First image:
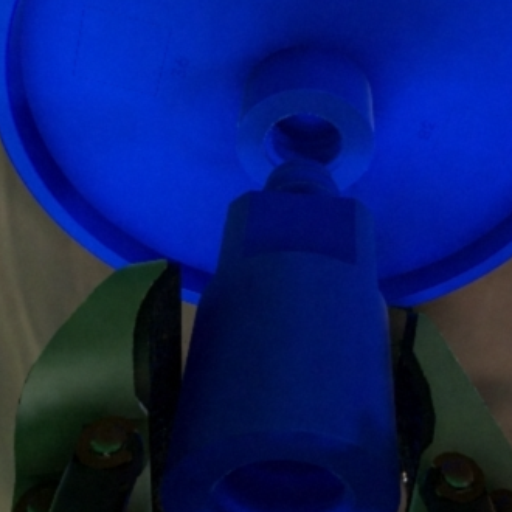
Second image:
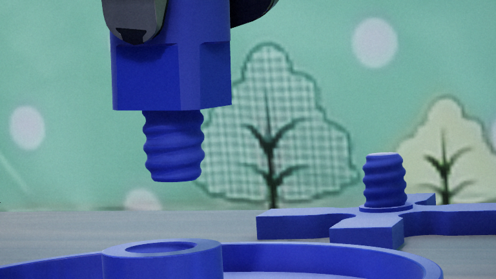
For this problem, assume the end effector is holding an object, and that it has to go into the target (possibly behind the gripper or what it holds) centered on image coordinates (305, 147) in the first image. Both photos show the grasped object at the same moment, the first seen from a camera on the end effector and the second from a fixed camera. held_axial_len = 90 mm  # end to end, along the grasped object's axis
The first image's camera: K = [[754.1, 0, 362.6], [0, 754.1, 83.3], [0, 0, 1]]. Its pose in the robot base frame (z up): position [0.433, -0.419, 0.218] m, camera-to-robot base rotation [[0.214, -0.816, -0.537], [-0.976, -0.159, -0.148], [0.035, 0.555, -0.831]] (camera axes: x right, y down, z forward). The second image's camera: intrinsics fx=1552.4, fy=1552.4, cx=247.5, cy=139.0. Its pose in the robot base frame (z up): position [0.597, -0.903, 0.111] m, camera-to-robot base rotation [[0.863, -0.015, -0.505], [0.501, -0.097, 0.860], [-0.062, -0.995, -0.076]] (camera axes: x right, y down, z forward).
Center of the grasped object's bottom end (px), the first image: (301, 180)
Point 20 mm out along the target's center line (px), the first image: (303, 190)
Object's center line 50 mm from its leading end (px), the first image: (293, 322)
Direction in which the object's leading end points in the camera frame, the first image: [-0.03, -0.53, 0.85]
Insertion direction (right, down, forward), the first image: [-0.04, -0.56, 0.83]
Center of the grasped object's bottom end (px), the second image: (175, 179)
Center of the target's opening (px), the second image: (160, 247)
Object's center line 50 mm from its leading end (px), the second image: (171, 40)
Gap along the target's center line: 24.3 mm
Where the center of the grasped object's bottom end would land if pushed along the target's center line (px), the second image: (180, 247)
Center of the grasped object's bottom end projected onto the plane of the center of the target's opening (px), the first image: (304, 127)
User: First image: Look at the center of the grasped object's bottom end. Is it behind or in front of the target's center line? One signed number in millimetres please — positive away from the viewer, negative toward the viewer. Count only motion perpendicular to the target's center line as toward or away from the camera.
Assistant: -7.6
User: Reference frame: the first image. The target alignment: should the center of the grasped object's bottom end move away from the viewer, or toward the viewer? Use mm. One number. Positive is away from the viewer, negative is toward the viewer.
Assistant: +7.6
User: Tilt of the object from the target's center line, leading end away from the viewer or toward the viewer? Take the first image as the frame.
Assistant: Away
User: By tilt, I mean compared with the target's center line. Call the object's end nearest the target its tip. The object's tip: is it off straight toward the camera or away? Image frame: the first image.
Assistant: Away, by 1.8°.
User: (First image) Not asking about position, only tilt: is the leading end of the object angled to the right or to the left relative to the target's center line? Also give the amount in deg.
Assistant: Right, 0.5 degrees
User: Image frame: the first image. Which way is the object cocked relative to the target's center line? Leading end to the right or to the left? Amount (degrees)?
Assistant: Right, 0.5 degrees
